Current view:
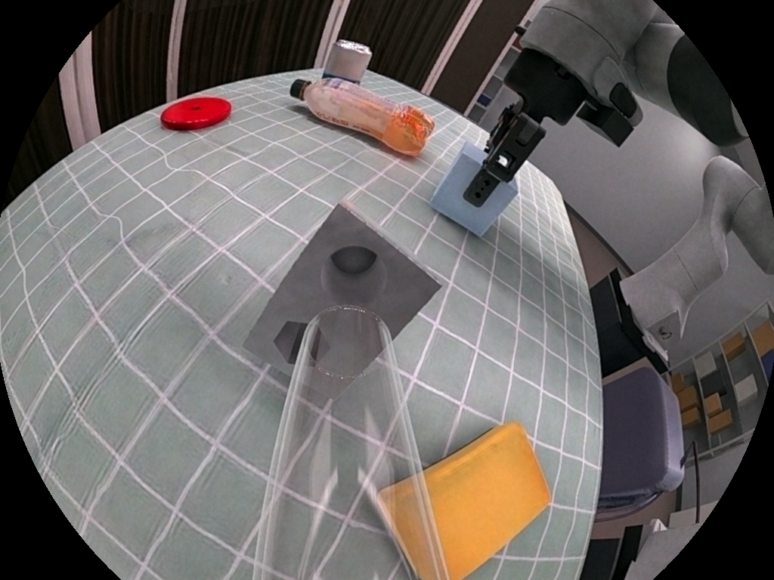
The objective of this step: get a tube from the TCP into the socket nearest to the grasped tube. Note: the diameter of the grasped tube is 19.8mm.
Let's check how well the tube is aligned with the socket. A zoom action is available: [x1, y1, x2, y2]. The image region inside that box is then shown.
[190, 210, 510, 530]
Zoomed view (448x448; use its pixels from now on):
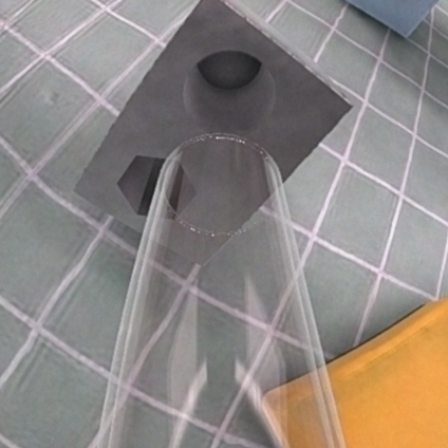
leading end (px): (220, 188)
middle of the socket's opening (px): (229, 95)
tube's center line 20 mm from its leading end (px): (218, 280)
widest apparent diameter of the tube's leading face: 122 px
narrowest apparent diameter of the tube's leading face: 102 px
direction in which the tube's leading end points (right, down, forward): [-0.11, -0.37, 0.92]
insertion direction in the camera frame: [-0.12, -0.36, 0.92]
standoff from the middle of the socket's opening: 28.5 mm
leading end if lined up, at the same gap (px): (230, 156)
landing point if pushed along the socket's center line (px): (222, 120)
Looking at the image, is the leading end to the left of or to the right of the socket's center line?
left
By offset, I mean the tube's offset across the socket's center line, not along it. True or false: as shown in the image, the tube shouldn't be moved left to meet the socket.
True
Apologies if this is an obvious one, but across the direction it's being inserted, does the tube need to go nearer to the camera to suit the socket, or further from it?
nearer
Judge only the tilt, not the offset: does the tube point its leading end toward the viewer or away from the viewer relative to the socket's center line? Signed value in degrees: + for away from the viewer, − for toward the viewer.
-1
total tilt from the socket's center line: 1 degree
